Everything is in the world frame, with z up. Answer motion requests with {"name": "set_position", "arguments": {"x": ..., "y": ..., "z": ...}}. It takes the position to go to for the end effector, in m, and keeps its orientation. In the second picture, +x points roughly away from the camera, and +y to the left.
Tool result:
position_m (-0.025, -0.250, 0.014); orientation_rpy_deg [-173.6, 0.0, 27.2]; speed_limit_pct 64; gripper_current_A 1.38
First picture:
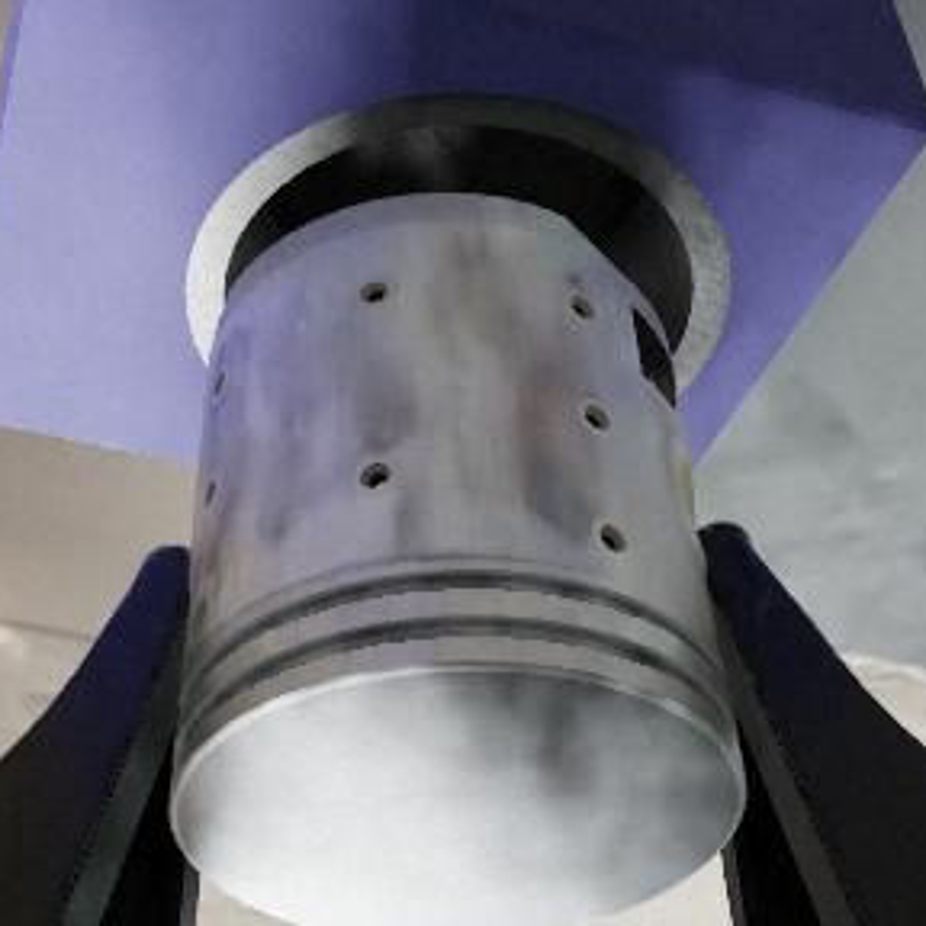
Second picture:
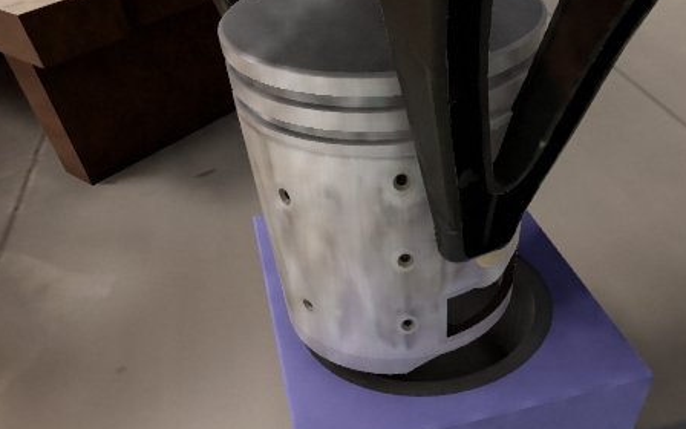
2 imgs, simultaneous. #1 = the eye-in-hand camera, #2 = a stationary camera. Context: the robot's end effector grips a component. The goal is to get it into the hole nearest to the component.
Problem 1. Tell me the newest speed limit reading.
64%
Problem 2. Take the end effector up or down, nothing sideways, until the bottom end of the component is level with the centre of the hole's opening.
{"name": "set_position", "arguments": {"x": -0.025, "y": -0.250, "z": 0.010}}
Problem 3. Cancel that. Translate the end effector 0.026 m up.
{"name": "set_position", "arguments": {"x": -0.025, "y": -0.250, "z": 0.040}}
